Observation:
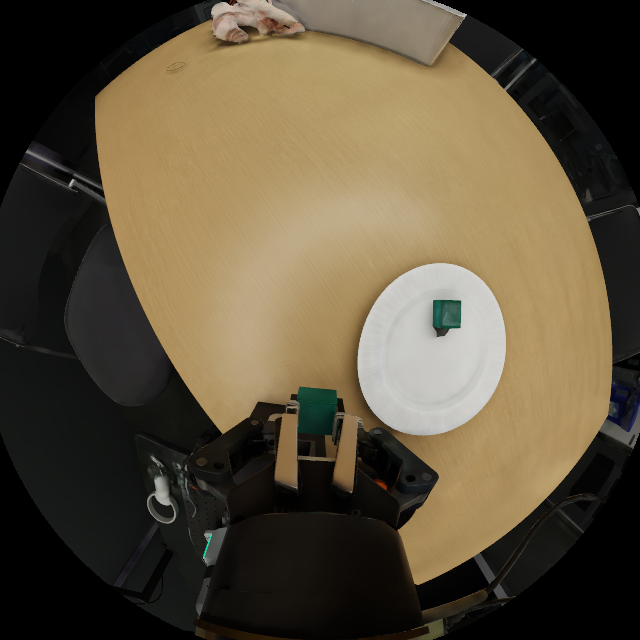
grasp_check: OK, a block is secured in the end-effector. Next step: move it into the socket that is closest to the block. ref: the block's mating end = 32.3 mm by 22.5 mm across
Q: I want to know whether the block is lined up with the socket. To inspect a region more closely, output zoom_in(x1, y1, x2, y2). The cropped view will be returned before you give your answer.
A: zoom_in(220, 340, 340, 460)
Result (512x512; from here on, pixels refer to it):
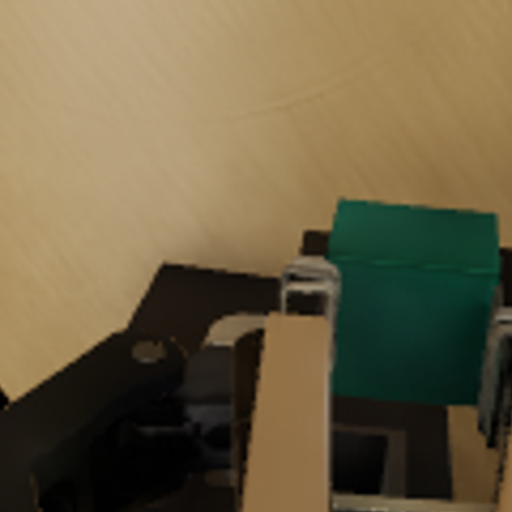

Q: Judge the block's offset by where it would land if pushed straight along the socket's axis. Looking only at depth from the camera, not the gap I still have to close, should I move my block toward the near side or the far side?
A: Toward the near side.

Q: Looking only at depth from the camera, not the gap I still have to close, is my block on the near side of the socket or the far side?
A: It's on the far side.

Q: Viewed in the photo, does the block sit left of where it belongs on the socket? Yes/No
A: No

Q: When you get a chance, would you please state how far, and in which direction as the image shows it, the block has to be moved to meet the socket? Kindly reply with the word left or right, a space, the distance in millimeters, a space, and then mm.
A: left 17.1 mm

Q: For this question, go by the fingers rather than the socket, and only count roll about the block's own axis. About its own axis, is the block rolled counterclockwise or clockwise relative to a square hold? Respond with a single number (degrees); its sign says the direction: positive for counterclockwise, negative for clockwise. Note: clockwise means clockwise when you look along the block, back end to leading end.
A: -2

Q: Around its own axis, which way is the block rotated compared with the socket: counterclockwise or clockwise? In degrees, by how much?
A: 2° clockwise

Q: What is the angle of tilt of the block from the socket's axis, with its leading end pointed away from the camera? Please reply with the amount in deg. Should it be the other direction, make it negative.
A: 10

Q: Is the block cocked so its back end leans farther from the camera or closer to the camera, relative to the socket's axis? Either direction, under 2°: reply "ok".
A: closer

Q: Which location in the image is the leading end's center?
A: (401, 368)

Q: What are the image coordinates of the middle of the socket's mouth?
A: (310, 457)

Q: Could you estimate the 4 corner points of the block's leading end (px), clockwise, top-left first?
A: (330, 328), (478, 342), (479, 409), (316, 394)

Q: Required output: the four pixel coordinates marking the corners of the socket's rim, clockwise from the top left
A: (241, 419), (388, 435), (386, 496), (225, 478)

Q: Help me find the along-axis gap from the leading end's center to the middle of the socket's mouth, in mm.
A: 24.0

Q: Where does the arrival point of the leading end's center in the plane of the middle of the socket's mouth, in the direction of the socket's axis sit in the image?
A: (390, 459)

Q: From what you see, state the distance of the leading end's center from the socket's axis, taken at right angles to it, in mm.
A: 17.3
